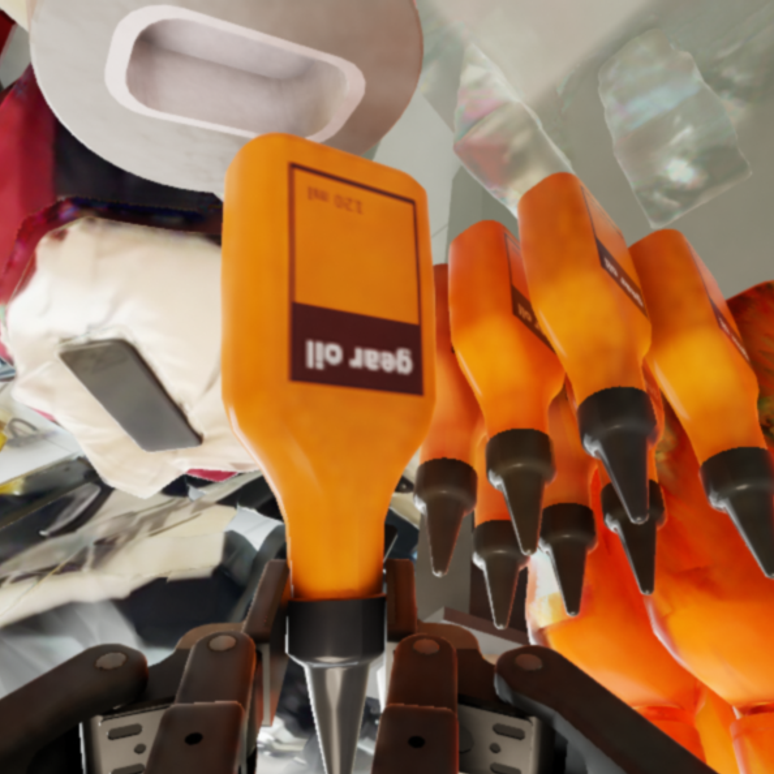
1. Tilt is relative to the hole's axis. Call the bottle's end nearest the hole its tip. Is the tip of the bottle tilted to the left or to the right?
The tip is tilted to the right.

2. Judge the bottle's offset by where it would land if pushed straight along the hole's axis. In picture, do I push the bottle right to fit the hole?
No

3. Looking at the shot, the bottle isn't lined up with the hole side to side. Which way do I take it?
Left

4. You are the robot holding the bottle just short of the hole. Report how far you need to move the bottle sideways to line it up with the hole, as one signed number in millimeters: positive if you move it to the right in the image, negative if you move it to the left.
-18.9 mm

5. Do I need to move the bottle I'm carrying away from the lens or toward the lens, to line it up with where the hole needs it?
I need to move it toward the lens.

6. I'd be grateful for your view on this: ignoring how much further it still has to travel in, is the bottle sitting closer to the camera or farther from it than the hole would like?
farther
